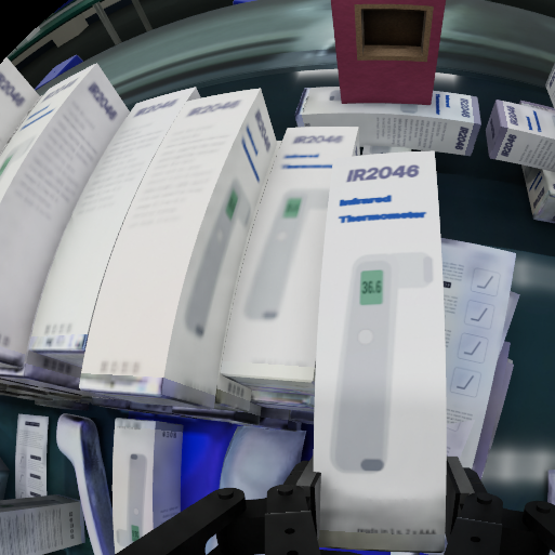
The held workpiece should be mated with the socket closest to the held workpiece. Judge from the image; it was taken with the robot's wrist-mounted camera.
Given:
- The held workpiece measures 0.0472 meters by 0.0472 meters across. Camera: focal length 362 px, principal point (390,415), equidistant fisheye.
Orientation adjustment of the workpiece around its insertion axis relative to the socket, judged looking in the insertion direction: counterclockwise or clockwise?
clockwise
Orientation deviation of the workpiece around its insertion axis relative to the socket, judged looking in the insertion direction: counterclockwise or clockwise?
counterclockwise
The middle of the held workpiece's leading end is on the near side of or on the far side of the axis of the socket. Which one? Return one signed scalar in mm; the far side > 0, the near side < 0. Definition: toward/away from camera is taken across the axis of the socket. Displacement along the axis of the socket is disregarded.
10
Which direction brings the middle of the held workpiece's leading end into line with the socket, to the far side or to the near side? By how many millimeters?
10 mm to the near side
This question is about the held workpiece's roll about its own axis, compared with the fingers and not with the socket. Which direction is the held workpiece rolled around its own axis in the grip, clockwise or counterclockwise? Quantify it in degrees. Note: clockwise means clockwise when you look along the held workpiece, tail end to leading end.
7° counterclockwise
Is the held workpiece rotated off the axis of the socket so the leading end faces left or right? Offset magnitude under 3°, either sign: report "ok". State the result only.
ok
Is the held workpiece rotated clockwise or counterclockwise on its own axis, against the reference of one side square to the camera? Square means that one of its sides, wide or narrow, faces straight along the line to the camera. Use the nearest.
counterclockwise
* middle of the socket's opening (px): (393,33)
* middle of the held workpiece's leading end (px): (389,183)
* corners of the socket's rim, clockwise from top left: (360,9), (426,10), (421,57), (362,56)
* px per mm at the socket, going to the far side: 1.0
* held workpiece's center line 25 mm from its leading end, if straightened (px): (388,219)
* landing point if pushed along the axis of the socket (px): (393,43)
